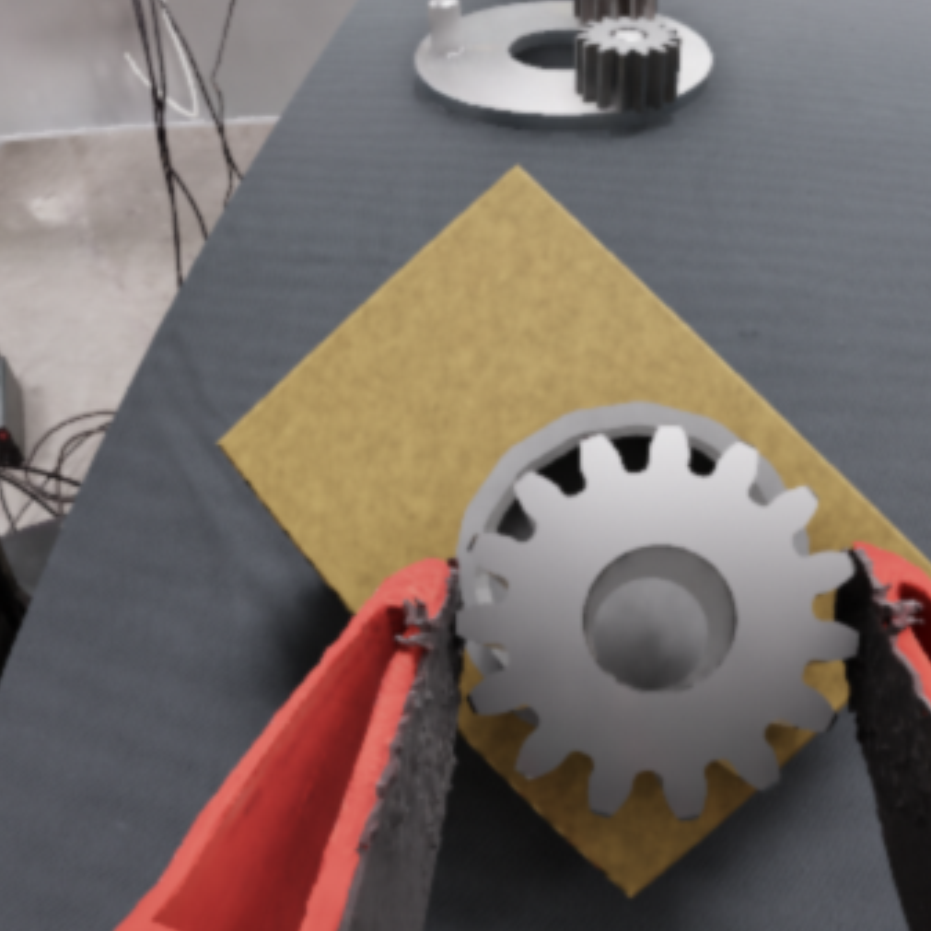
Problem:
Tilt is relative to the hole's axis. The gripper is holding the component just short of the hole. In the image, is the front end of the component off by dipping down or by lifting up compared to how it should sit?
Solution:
down
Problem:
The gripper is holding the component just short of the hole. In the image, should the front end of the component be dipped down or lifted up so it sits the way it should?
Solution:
up
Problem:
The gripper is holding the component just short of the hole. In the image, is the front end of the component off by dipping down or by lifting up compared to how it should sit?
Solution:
down
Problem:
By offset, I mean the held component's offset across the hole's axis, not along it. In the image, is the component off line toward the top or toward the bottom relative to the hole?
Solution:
Toward the bottom
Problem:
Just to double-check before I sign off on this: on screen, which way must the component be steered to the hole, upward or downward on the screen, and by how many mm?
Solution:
Upward, 7 mm
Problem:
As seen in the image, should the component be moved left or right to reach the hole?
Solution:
Left
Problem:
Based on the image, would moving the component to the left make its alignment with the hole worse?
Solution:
No
